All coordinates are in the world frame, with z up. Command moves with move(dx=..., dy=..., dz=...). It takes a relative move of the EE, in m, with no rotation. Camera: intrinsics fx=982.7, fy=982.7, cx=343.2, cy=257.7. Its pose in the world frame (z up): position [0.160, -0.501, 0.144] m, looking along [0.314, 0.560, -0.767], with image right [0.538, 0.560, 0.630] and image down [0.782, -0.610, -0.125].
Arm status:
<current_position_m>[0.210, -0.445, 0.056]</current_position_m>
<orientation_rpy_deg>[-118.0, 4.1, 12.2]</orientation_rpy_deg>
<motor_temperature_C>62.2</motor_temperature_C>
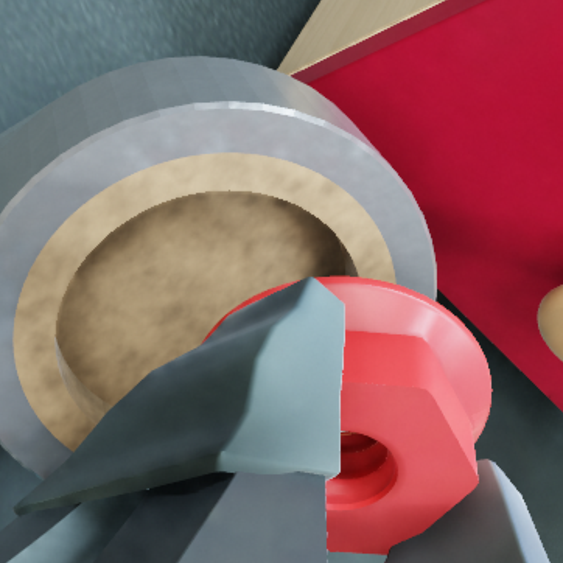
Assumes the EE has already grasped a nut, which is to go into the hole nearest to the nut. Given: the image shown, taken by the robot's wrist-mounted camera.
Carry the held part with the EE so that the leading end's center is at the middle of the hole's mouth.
move(dx=-0.011, dy=0.001, dz=-0.017)
